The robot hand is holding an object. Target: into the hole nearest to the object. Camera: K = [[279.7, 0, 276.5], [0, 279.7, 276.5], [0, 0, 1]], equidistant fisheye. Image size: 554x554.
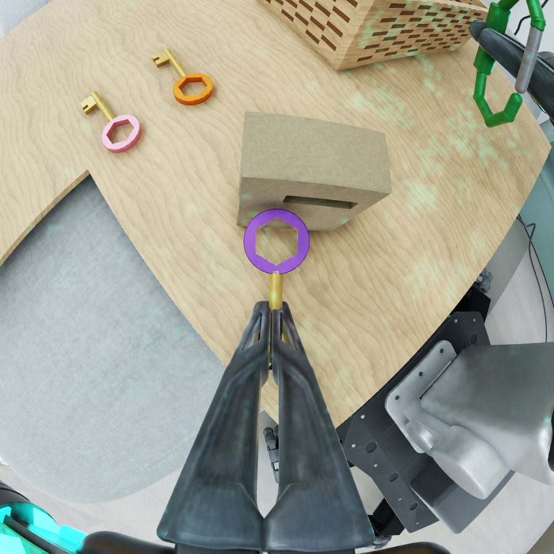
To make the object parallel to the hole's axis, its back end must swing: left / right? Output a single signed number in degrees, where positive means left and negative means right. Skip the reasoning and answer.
0
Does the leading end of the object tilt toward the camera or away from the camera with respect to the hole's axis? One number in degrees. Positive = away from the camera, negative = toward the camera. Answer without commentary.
-7
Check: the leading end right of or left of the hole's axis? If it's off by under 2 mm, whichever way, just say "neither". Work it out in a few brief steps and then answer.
Leading end at [277, 209], hole at [320, 202]
Gap along the axis ≈ 1.9 mm
Pushed straight in, it lands at [277, 204]
Its miss has a component of 43.3 px left
Scale that way ≈ 2.98 px/mm
Offset = 43.3 / 2.98 = 14.5 mm
Answer: Left
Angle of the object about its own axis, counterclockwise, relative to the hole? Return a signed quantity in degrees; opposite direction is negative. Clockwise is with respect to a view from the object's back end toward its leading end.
10
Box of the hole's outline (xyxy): [282, 195, 358, 209]
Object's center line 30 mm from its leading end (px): [275, 297]
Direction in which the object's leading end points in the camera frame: [0.02, -1.00, -0.05]
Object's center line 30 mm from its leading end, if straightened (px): [275, 298]
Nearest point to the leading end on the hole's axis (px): [320, 207]
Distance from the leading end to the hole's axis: 14.8 mm
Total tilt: 7 degrees
